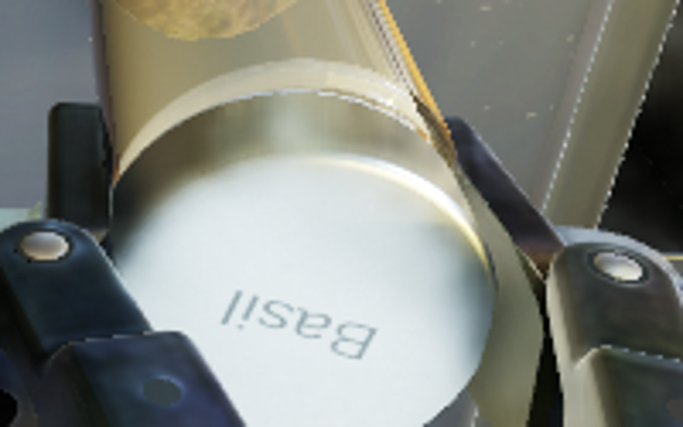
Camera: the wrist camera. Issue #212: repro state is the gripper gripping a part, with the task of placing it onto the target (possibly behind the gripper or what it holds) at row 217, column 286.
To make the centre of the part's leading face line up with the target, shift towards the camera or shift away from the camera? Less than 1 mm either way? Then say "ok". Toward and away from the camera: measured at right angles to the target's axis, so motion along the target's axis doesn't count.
ok
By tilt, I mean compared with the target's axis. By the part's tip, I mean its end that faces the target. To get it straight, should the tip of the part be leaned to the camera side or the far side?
Lean it 6° to the camera side.
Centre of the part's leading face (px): (279, 246)
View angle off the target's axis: 43°
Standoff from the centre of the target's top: 4 mm
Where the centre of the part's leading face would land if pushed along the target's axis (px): (273, 222)
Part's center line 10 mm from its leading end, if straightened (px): (295, 308)
